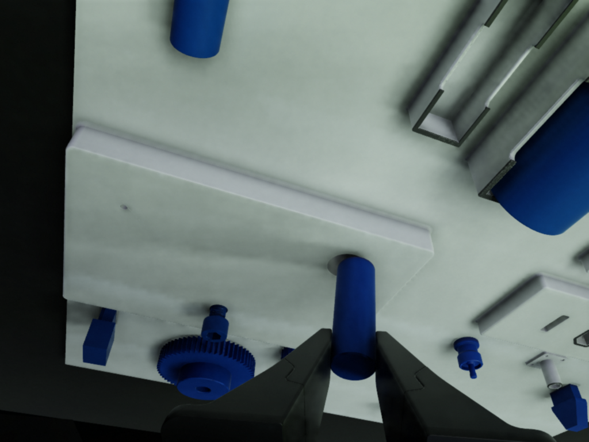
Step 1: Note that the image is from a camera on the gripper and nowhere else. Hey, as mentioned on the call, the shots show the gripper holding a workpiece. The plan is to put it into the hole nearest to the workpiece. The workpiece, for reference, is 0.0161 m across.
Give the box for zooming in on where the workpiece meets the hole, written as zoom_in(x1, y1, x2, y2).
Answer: zoom_in(250, 150, 450, 350)
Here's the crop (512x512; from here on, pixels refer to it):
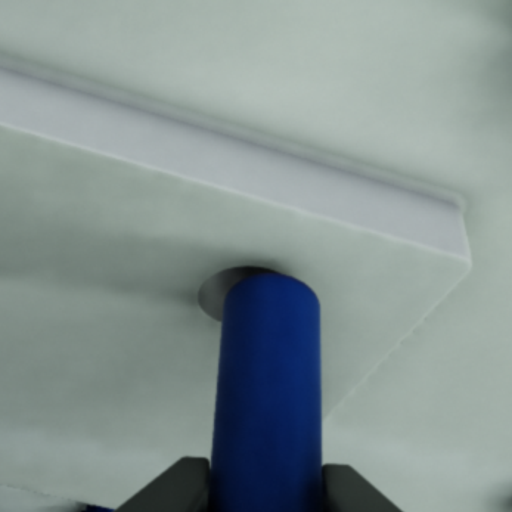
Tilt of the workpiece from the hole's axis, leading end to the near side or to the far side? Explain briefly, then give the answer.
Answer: Leading end at [271, 306]
30 mm back along its center line: [266, 447]
If it were straight, that would be at [281, 467]
The difference has a component of 17.6 px to the near side
At about 3.43 px/mm, that's 17.6 / 3.43 = 5.1 mm
Its tail end leans asin(5.1 / 30) = 10° that way, so its leading end points to the far side
Answer: far side
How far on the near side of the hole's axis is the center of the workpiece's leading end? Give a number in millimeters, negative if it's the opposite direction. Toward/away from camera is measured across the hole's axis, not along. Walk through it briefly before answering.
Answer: Leading end at [271, 306], hole at [246, 297]
Gap along the axis ≈ 4.6 mm
Pushed straight in, it lands at [270, 285]
Its miss has a component of 11.5 px to the near side
Scale that way ≈ 3.58 px/mm
Offset = 11.5 / 3.58 = 3.2 mm
Answer: 3.2
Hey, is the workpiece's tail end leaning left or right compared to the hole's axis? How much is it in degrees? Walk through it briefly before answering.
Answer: Leading end at [271, 306]
30 mm back along its center line: [266, 447]
If it were straight, that would be at [281, 467]
The difference has a component of 13.8 px left
At about 6.75 px/mm, that's 13.8 / 6.75 = 2.0 mm
Its tail end leans asin(2.0 / 30) = 4° that way, so its leading end points right
Answer: 4° left
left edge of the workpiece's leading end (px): [223, 306]
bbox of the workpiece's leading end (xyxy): [223, 270, 320, 341]
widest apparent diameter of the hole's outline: 98 px
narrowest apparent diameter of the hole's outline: 59 px
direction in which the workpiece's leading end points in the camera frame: [0.13, -0.61, 0.78]
